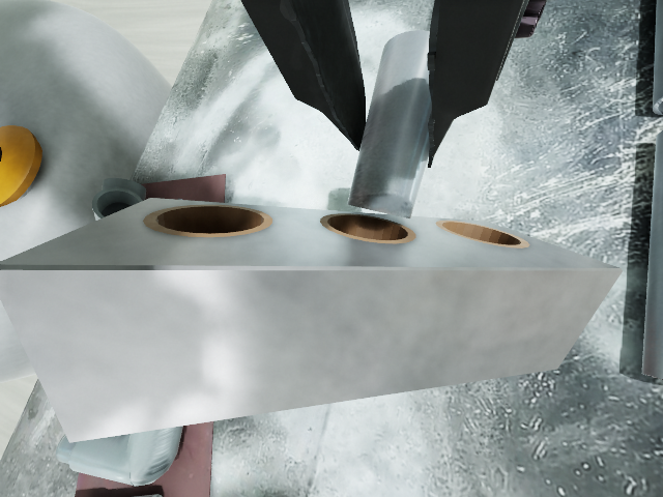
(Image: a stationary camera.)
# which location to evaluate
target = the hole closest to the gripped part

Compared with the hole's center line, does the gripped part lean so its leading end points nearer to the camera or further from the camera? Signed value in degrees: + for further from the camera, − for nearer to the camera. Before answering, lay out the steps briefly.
If it were straight, the gripped part would be seen about 79° from end-on
It's seen about 89° from end-on
Its rear end leans 89 - 79 = 10° further from the camera, so its leading end points nearer to the camera
Answer: -10
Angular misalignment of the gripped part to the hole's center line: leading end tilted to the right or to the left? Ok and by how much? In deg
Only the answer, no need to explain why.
3 degrees left
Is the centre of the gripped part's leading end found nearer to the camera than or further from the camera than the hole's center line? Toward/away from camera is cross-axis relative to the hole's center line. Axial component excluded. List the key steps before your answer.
Leading end at (378, 211), hole at (367, 225)
Gap along the axis ≈ 2.9 mm
Pushed straight in, it lands at (376, 218)
Its miss has a component of 8.8 px further from the camera
Scale that way ≈ 0.66 px/mm
Offset = 8.8 / 0.66 = 13.3 mm
Answer: Further
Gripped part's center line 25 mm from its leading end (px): (395, 144)
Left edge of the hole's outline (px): (328, 219)
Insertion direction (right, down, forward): [-0.12, 0.92, 0.37]
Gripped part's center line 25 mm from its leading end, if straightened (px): (392, 141)
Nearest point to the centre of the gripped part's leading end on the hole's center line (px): (368, 217)
